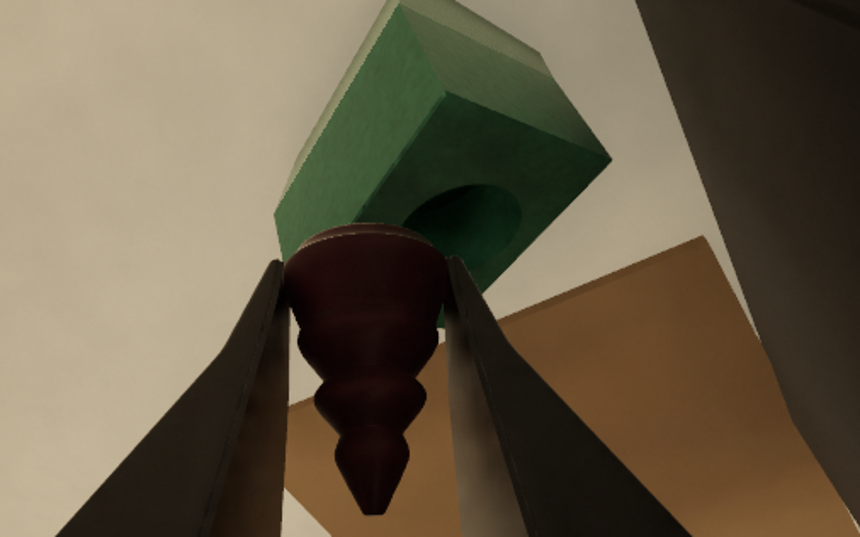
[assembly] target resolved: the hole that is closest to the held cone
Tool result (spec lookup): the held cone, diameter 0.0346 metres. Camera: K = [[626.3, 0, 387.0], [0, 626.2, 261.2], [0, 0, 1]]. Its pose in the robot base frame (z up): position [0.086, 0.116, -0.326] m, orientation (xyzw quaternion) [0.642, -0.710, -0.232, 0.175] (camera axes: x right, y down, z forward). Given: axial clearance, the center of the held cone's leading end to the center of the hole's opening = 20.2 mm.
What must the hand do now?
Swing the held cone's back end 15° right and 9° towards the camera, pivoting on its leading end. Shift the held cone 22.1 mm right and 31.2 mm away from the camera. Then push it straight in.

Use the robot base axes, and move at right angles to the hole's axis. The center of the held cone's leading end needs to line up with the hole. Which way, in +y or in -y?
-y

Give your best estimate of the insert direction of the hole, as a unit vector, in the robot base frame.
[0.31, 0.26, -0.91]

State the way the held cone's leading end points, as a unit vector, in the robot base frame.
[0.49, 0.03, -0.87]

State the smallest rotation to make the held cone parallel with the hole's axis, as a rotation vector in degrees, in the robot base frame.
[12, 10, 7]

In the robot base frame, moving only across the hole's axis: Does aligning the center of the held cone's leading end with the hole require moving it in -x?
yes
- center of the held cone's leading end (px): x=365, y=253
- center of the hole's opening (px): x=458, y=234
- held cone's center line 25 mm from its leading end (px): x=369, y=367
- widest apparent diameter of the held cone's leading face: 140 px
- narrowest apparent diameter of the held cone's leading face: 66 px
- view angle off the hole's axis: 52°
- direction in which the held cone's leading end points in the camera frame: [-0.04, -0.89, 0.46]
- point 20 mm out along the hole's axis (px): x=484, y=292
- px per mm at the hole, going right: 3.8
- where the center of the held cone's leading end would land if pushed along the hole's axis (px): x=345, y=188
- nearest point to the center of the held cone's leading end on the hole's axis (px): x=485, y=293
